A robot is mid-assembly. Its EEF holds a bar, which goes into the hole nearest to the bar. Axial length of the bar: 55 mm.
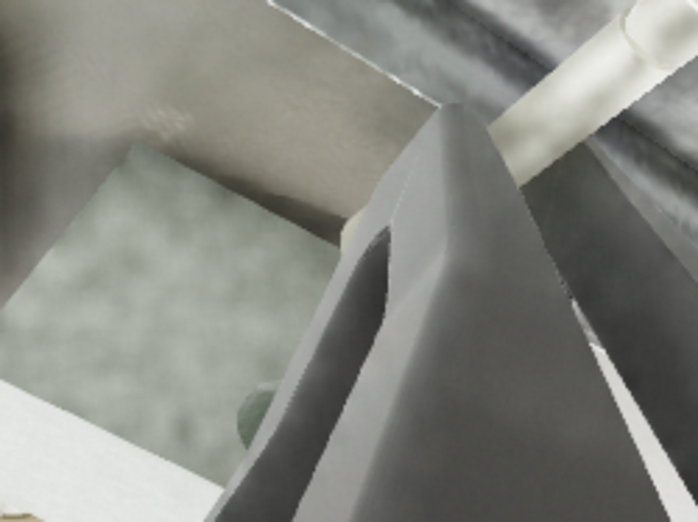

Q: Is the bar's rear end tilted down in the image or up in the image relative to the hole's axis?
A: Down

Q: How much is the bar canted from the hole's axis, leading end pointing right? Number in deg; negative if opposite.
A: -8

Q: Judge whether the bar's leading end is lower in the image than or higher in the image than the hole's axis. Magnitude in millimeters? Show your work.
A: Leading end at (377, 257), hole at (293, 426)
Gap along the axis ≈ 31.0 mm
Pushed straight in, it lands at (301, 368)
Its miss has a component of 59.1 px up in the image
Scale that way ≈ 6.71 px/mm
Offset = 59.1 / 6.71 = 8.8 mm
Final answer: Higher, 8.8 mm

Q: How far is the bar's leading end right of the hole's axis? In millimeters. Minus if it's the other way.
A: 0.0

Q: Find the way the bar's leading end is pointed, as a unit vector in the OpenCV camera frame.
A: [-0.54, 0.46, 0.70]
